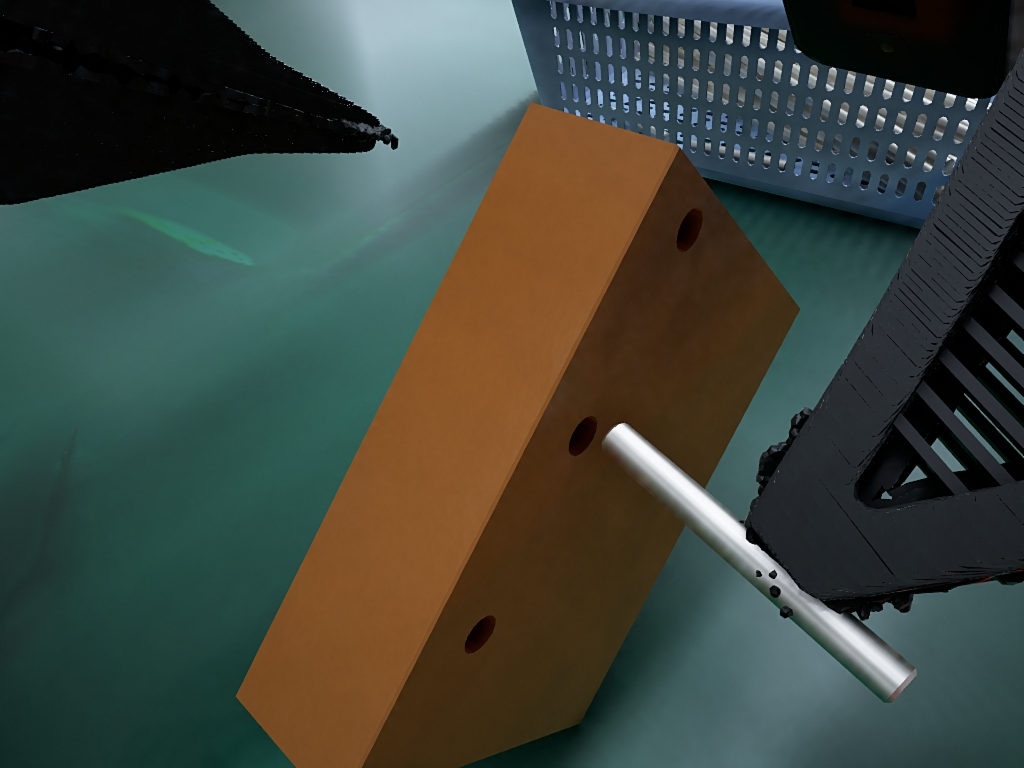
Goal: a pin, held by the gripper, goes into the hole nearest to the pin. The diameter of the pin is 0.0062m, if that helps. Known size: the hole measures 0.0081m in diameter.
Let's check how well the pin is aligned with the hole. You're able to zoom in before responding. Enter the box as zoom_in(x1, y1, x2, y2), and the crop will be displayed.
zoom_in(520, 310, 770, 560)
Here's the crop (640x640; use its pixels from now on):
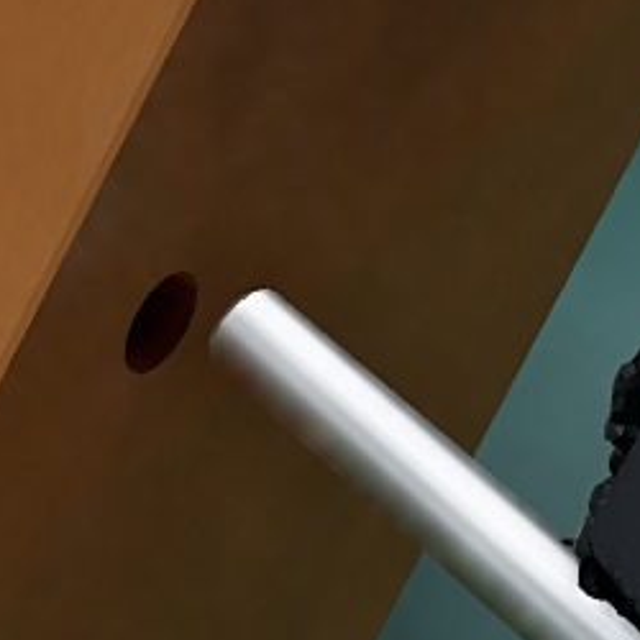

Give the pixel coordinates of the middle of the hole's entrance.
(161, 323)

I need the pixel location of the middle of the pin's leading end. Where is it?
(237, 321)

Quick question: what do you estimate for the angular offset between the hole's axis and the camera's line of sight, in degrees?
63

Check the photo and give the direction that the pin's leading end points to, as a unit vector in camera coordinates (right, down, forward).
[-0.62, -0.57, 0.54]

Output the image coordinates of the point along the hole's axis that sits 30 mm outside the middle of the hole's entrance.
(543, 542)

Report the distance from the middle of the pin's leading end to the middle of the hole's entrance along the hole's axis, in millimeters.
6.8

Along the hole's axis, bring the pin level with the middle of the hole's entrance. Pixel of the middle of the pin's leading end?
(157, 276)

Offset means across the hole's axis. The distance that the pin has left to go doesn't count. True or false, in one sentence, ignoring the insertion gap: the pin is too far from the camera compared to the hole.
False, it is not too far from the camera.
